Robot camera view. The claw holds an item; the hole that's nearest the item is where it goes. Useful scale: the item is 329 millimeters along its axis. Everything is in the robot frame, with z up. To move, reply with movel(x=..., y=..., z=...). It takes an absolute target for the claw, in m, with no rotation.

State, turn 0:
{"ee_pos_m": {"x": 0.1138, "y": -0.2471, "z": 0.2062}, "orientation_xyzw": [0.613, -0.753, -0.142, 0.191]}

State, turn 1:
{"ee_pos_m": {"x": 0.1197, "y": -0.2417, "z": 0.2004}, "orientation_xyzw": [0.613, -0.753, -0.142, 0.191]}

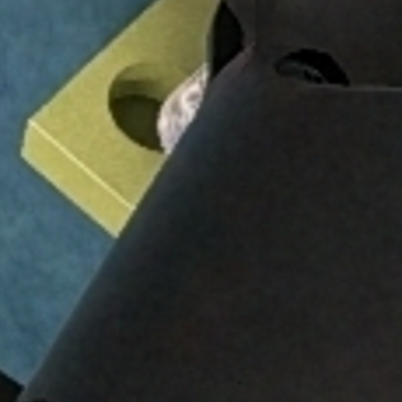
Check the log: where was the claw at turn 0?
{"x": 0.1138, "y": -0.2471, "z": 0.2062}
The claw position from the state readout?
{"x": 0.1197, "y": -0.2417, "z": 0.2004}
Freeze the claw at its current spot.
movel(x=0.1197, y=-0.2417, z=0.2004)
